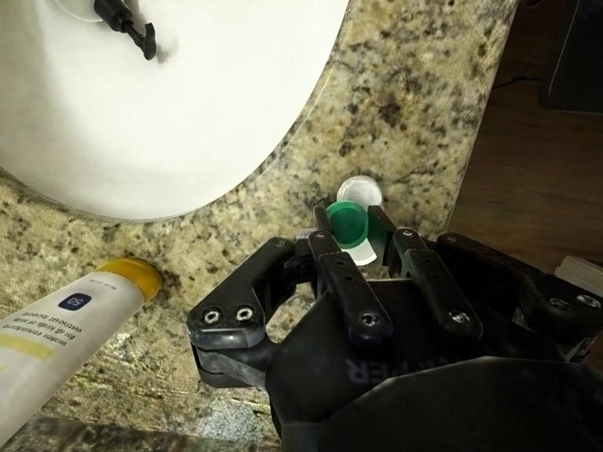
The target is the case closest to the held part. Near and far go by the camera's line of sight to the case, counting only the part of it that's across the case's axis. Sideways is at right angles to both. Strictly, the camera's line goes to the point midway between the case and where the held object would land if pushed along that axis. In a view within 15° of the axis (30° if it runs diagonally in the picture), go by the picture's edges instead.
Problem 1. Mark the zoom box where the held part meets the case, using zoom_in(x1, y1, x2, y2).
zoom_in(290, 150, 400, 260)
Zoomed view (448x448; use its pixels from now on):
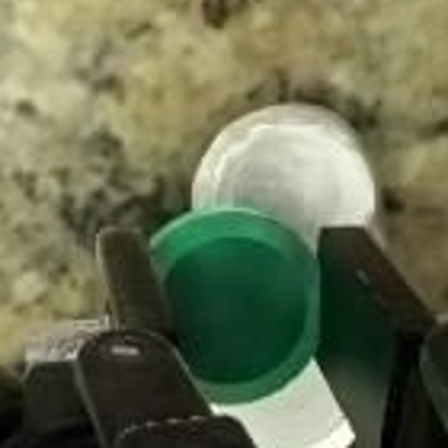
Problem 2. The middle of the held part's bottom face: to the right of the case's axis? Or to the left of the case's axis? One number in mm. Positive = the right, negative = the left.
-17
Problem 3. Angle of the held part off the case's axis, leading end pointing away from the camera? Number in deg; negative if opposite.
+3
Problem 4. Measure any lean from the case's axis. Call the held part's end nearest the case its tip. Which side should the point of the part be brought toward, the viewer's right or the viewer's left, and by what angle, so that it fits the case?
The viewer's right, 7°
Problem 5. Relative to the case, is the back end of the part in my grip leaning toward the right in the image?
Yes
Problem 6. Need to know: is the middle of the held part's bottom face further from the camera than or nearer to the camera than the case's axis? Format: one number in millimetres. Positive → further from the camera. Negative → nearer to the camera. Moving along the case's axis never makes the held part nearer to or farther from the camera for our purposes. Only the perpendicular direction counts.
+6
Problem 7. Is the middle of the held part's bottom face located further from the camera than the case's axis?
yes
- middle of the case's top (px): (293, 204)
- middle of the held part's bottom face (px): (220, 299)
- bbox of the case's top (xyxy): [211, 123, 374, 281]
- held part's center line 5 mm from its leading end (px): (225, 306)
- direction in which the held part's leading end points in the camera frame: [-0.04, -0.21, 0.98]
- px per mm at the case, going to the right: 6.2
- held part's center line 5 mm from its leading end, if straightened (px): (223, 309)
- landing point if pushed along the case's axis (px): (214, 283)
